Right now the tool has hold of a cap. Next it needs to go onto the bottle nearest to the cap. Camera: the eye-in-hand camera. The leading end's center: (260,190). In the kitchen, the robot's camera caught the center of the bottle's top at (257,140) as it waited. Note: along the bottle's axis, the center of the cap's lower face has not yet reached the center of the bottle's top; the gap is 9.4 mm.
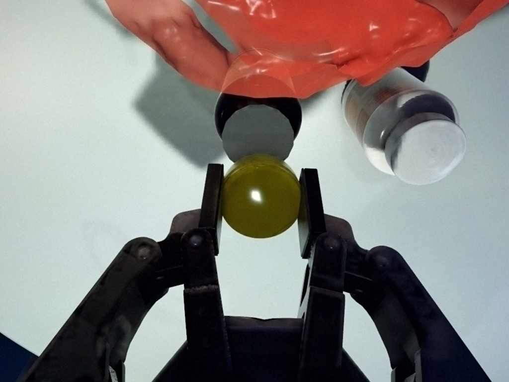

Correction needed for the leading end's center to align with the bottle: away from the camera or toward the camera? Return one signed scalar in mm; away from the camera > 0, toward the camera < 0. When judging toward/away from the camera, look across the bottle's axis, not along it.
-24.0
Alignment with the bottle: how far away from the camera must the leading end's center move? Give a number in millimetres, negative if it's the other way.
-24.0
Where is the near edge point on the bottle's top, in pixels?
(257,104)
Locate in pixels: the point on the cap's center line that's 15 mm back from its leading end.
(261,204)
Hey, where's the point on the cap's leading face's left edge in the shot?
(221,191)
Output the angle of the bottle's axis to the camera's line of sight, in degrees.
24°
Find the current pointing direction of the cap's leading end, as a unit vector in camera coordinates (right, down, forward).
[-0.01, -0.42, 0.91]
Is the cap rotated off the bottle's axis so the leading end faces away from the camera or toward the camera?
Away
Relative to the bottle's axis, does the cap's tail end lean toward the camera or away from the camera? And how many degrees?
Toward, 8°
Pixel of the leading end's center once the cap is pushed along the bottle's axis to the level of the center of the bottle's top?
(260,181)
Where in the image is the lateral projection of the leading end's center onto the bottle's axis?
(257,148)
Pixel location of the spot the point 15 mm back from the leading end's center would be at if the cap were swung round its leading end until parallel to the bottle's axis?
(260,208)
